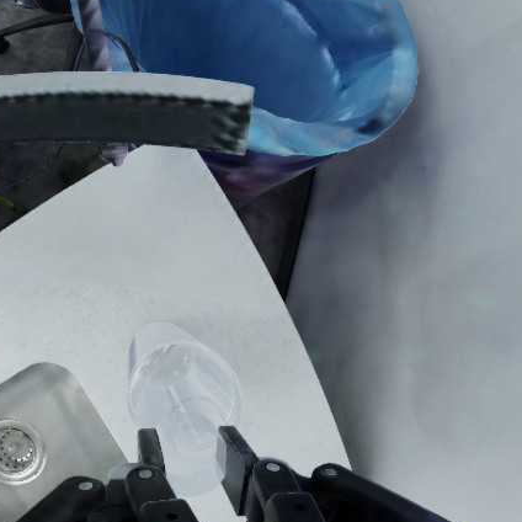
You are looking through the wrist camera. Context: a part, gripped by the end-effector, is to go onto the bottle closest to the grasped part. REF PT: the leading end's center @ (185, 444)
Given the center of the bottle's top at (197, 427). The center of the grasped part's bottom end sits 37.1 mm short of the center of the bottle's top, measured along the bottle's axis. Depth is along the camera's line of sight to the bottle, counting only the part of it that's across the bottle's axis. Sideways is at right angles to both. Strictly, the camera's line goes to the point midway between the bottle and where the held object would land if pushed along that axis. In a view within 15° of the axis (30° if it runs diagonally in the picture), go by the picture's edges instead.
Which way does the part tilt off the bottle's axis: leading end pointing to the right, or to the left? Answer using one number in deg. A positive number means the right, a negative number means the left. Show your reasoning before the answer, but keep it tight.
Leading end at (185, 444)
10 mm back along its center line: (189, 455)
If it were straight, that would be at (188, 453)
The difference has a component of 0.0 px to the left
At about 2.52 px/mm, that's 0.0 / 2.52 = 0.0 mm
Its rear end leans asin(0.0 / 10) = 0° that way
Answer: 0
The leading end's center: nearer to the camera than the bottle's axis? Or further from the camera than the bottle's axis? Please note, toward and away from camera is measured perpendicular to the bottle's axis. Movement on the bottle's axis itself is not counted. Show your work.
Leading end at (185, 444), bottle at (197, 427)
Gap along the axis ≈ 37.1 mm
Pushed straight on, it lands at (176, 418)
Its miss has a component of 16.4 px nearer to the camera
Scale that way ≈ 1.87 px/mm
Offset = 16.4 / 1.87 = 8.8 mm
Answer: Nearer
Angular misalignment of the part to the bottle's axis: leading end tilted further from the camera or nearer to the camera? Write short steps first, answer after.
If it were straight, the part would be seen about 22° from end-on
It's seen about 28° from end-on
Its rear end leans 28 - 22 = 6° further from the camera, so its leading end points nearer to the camera
Answer: Nearer
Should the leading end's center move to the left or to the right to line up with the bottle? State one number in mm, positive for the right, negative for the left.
8.0
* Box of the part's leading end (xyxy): [150, 411, 219, 475]
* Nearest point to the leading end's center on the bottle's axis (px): (210, 455)
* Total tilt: 6°
